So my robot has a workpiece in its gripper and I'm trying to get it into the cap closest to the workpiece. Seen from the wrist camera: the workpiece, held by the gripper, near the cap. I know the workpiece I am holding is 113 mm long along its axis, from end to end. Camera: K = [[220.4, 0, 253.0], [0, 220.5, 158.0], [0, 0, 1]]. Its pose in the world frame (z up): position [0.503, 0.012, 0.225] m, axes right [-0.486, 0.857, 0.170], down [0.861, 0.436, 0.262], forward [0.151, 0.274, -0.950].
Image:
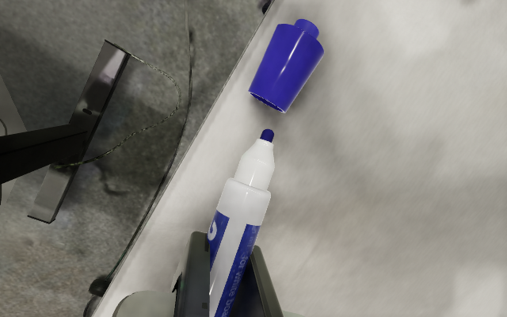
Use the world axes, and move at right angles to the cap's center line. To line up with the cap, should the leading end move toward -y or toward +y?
-y

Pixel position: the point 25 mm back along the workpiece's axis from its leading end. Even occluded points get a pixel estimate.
[247, 193]

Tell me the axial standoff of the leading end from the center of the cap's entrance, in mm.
7.8

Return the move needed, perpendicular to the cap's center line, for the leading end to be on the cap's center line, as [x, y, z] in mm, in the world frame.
[0.0, -6.2, 0.6]

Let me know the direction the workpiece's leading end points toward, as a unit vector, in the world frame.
[-0.96, -0.10, -0.26]

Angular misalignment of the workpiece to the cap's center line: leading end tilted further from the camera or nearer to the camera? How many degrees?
13° further

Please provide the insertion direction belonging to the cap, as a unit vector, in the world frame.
[-1.00, 0.00, 0.00]

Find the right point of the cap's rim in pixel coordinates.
[282, 111]

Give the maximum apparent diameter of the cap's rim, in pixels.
38

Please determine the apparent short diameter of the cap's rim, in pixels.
4

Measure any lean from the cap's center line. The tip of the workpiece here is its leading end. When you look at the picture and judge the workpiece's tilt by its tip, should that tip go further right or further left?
The tip should go further right.

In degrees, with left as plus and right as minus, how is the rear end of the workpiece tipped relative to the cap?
-9°

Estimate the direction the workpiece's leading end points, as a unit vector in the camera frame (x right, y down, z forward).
[0.34, -0.94, 0.07]

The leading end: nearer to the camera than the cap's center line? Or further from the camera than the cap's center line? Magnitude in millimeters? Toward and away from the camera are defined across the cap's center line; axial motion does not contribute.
Can't tell exactly from this view: somewhere between 10.0 mm nearer and 5.0 mm further. A closer look or another angle would help.

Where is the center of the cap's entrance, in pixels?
[266, 102]

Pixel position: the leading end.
[269, 129]

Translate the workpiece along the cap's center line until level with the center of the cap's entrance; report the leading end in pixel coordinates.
[280, 111]
